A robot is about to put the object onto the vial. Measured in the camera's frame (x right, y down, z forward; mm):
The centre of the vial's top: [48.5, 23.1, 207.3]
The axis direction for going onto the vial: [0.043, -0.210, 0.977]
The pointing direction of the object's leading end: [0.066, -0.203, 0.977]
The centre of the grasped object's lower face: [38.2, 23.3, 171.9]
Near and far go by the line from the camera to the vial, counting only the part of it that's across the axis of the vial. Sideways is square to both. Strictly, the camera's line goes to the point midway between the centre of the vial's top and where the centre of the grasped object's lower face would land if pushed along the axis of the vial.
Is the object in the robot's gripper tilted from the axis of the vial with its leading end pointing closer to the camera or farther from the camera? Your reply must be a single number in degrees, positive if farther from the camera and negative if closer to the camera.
1

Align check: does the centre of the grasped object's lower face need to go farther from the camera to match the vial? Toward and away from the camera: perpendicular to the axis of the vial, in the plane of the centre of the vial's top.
Yes

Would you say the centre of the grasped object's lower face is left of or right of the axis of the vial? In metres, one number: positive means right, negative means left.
-0.004

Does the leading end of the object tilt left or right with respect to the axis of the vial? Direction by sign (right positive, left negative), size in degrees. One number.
1
